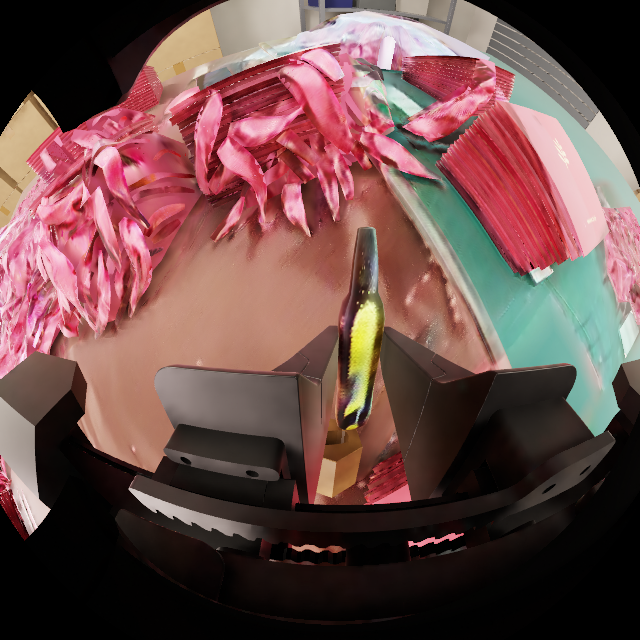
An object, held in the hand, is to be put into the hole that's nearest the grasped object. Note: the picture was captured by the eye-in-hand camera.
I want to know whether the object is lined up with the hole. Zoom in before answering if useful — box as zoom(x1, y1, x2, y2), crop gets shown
zoom(270, 300, 440, 470)
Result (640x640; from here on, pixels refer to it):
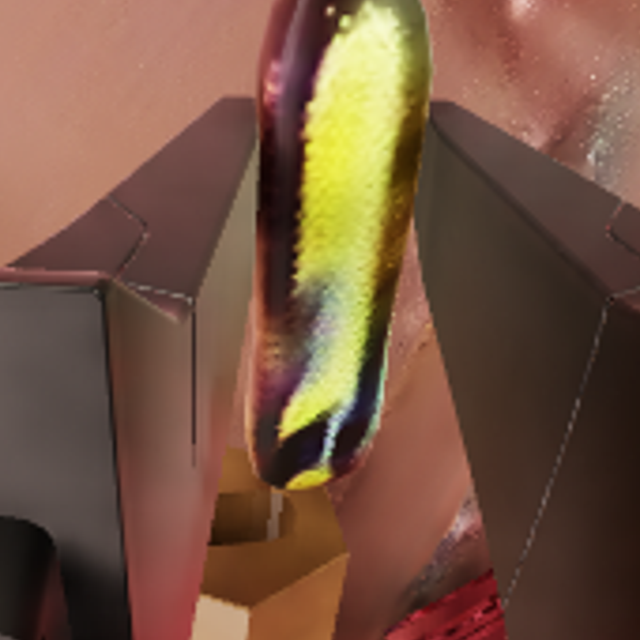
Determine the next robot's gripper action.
Tilt the object's rear end 14° further from the camera, pivoting on its leading end. Move the object 10.9 mm to the left and 7.4 mm nearer to the camera. Then push it straight in.
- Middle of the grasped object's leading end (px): (305, 477)
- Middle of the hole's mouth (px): (229, 517)
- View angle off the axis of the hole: 45°
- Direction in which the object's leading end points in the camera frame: [0.02, 0.85, 0.53]
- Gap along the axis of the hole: 3.4 mm
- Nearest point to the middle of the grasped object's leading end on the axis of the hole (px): (231, 502)
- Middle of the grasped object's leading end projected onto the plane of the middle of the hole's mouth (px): (302, 492)
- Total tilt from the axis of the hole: 14°
